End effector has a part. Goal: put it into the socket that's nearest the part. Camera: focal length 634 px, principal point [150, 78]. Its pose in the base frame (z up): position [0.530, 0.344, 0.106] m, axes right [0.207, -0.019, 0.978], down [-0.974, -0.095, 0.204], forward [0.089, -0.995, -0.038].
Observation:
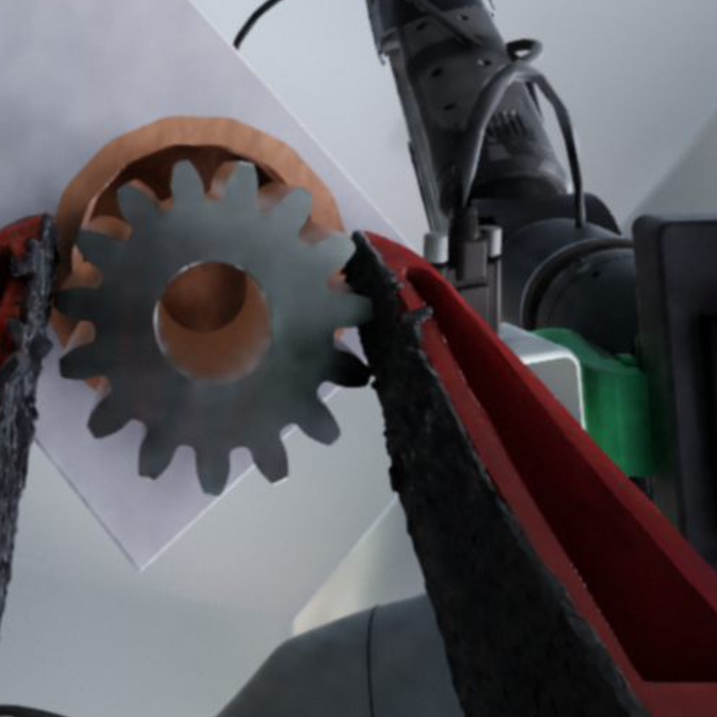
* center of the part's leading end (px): [202, 285]
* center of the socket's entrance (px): [197, 269]
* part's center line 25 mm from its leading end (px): [213, 321]
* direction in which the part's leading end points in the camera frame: [0.02, 0.14, 0.99]
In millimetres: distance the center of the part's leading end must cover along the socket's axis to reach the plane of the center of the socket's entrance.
Unclear when looking along the axis: probably 0 to 10 mm. A look from the side would settle it.
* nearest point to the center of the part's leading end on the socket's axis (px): [197, 271]
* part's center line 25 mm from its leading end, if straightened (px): [215, 326]
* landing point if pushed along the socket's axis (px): [201, 283]
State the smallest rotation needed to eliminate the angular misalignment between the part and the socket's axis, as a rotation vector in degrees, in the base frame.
[1, 0, 1]
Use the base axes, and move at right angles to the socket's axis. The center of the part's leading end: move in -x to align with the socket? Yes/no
no
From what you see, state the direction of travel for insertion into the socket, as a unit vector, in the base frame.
[-0.02, -1.00, 0.00]
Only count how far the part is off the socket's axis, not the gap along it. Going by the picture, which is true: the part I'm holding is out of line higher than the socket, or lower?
lower
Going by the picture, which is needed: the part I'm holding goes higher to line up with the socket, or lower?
higher
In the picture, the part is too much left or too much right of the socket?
Too much right
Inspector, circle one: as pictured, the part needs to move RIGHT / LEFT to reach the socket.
Left
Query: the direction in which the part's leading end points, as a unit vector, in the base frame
[-0.04, -1.00, 0.01]
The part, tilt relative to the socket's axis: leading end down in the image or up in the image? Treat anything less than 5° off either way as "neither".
neither
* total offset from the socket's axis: 2.4 mm
